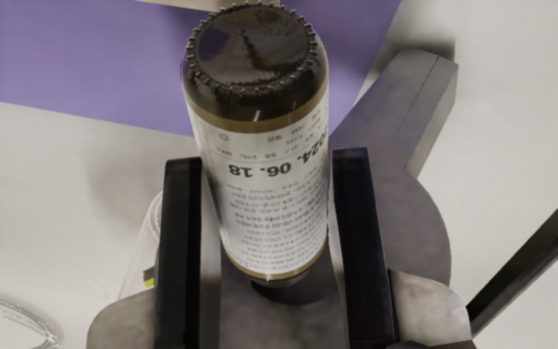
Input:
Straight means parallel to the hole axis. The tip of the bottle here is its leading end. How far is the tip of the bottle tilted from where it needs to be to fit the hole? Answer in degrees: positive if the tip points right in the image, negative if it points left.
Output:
-5°

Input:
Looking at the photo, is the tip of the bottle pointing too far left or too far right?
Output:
It's pointing too far left.

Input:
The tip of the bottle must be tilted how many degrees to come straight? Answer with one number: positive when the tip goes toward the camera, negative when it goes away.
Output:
+3°

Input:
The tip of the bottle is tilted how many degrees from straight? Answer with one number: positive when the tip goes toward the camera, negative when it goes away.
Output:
-3°

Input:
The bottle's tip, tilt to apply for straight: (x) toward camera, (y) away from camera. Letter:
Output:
x

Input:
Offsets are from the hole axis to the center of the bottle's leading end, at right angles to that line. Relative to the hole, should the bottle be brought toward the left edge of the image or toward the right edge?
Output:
It should be brought toward the right edge.

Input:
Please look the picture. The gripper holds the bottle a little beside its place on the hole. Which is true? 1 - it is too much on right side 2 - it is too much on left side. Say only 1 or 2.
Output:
2
